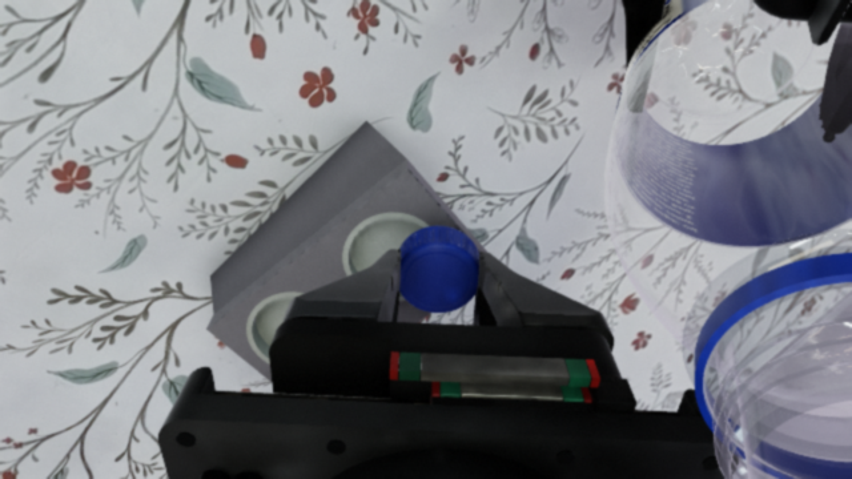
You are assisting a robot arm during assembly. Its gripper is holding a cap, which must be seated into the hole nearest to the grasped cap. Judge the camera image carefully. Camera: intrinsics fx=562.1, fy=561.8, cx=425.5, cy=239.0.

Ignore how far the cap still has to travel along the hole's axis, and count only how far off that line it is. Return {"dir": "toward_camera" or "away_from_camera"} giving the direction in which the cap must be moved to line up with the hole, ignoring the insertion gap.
{"dir": "away_from_camera"}
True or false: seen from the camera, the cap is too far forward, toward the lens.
True
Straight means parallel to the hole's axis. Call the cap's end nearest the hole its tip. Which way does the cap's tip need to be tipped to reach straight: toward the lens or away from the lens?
Away from the lens, by 4°.
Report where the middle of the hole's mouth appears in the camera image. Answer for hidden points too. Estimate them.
(393, 258)
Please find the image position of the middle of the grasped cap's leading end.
(438, 261)
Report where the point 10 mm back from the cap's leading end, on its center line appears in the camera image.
(438, 277)
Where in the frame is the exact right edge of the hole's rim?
(437, 254)
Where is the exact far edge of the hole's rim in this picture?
(397, 296)
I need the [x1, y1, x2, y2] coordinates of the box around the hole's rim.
[348, 217, 437, 297]
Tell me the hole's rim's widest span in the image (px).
89
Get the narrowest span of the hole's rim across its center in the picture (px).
79
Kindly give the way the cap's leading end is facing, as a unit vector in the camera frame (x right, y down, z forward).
[0.02, -0.50, 0.87]
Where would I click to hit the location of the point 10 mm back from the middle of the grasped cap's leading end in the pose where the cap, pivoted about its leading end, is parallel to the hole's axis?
(440, 275)
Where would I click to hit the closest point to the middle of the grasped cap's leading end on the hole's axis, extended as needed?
(393, 274)
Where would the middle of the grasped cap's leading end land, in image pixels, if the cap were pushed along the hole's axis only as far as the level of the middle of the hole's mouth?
(435, 246)
